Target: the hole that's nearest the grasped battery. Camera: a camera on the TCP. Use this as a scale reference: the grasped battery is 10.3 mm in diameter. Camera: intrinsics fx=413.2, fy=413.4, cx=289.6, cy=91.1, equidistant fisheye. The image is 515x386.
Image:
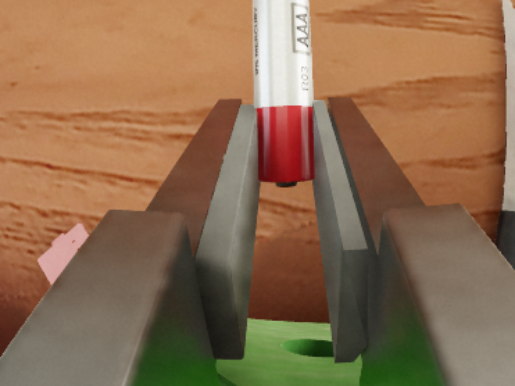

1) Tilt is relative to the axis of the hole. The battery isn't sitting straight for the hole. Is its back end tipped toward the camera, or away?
Toward
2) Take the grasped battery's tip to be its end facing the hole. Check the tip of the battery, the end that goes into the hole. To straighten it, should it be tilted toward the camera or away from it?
Toward the camera
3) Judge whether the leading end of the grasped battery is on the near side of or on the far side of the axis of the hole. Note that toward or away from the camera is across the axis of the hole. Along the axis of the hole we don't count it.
Near side
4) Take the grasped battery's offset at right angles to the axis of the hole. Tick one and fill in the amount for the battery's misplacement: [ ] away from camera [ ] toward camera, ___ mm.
Toward camera, 5 mm
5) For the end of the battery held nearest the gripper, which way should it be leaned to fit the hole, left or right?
right
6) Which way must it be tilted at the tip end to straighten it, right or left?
left
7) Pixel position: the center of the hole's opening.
[317, 347]
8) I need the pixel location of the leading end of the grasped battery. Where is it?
[286, 186]
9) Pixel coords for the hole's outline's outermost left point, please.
[280, 344]
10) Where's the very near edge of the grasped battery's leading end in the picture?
[285, 189]
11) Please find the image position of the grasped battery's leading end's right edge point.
[316, 185]
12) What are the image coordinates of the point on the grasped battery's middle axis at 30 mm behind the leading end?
[281, 16]
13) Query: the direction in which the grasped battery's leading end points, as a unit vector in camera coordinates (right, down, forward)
[0.03, 0.99, -0.13]
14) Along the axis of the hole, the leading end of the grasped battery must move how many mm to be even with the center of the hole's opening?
29 mm
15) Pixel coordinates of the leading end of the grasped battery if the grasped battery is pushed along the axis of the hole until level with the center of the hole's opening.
[270, 351]
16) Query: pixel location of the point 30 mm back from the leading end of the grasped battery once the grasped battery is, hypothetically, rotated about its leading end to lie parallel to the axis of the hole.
[300, 31]
